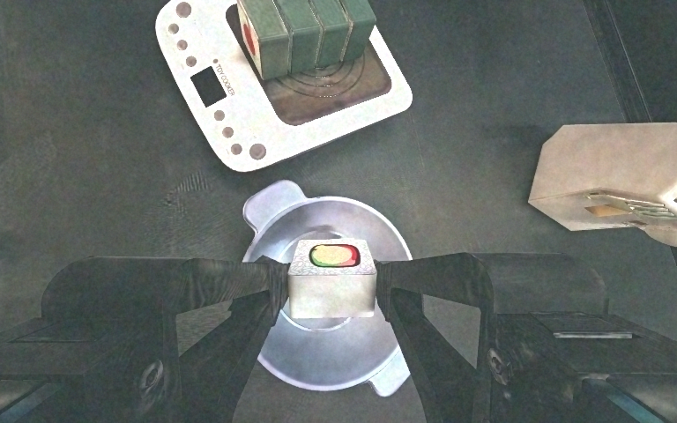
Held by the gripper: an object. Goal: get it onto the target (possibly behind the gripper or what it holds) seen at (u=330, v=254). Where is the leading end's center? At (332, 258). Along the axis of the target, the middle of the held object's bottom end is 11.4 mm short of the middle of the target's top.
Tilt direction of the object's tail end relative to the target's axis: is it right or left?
Left
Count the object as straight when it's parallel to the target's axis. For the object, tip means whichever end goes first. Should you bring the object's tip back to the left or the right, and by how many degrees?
The left, 11°
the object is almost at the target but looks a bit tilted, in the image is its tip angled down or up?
its tip is angled up.
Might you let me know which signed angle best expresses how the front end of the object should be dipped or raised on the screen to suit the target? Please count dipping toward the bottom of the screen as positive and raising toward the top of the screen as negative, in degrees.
+26°
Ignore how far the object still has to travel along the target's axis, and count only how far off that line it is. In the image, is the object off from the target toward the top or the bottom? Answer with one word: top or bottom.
bottom
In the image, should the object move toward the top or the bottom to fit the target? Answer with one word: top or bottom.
top
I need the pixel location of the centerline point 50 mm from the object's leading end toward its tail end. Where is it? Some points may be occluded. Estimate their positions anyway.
(333, 312)
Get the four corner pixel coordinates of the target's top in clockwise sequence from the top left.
(304, 241), (353, 237), (356, 267), (306, 272)
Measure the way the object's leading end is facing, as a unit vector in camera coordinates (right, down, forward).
[-0.03, -0.28, 0.96]
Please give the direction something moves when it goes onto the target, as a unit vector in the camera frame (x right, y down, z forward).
[-0.25, 0.16, 0.96]
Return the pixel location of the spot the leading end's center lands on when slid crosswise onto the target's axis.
(334, 254)
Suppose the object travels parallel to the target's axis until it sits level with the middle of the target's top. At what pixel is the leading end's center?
(329, 257)
